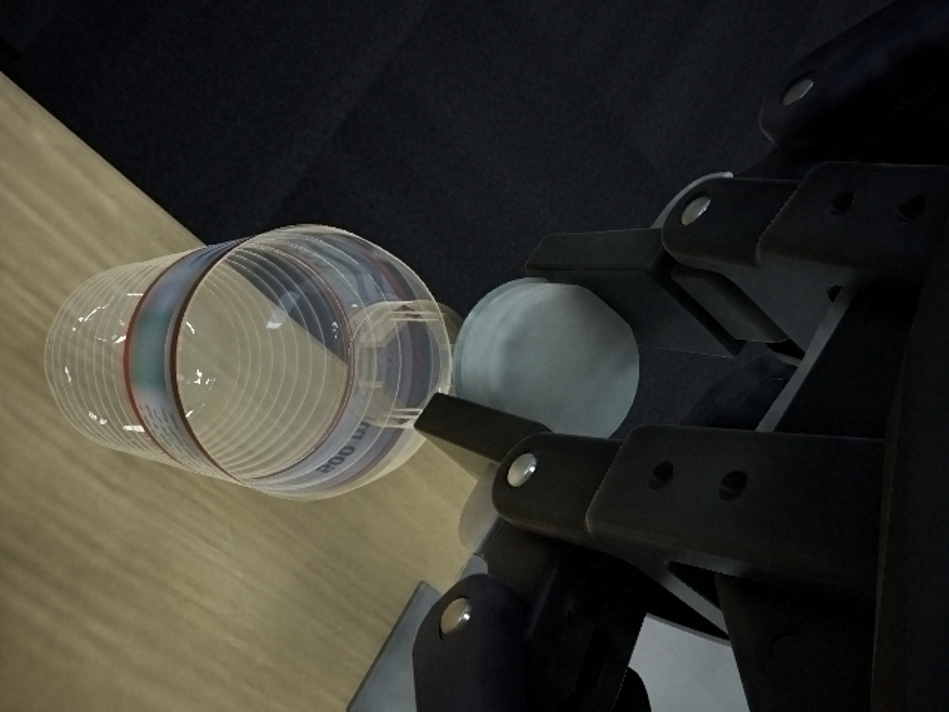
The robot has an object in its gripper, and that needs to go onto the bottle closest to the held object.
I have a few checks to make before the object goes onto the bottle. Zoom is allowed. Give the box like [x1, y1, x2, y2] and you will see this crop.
[260, 150, 640, 530]
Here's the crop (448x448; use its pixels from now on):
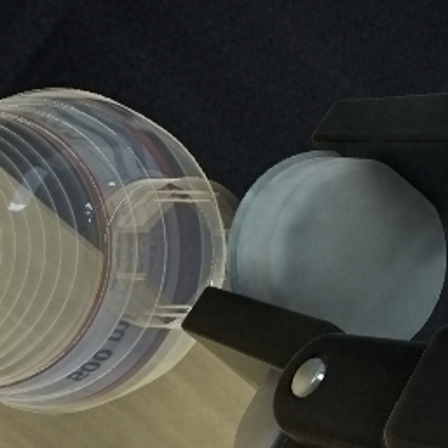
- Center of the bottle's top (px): [196, 254]
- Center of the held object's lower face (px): [321, 254]
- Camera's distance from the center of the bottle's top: 19.0 cm
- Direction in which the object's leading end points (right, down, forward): [-0.40, -0.06, 0.91]
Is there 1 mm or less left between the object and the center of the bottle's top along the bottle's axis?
No
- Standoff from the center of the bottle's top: 33.2 mm
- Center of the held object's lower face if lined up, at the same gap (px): [324, 256]
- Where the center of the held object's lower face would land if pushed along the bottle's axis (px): [193, 252]
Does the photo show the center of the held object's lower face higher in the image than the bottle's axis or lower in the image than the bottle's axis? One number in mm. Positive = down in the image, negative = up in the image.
-0.3
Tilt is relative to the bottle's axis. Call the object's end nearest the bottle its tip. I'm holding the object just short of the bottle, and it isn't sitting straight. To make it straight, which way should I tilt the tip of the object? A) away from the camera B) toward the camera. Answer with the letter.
B
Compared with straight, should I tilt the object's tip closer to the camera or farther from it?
Closer to the camera.
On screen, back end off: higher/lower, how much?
Lower, 4°
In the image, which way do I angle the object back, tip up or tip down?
Tip down
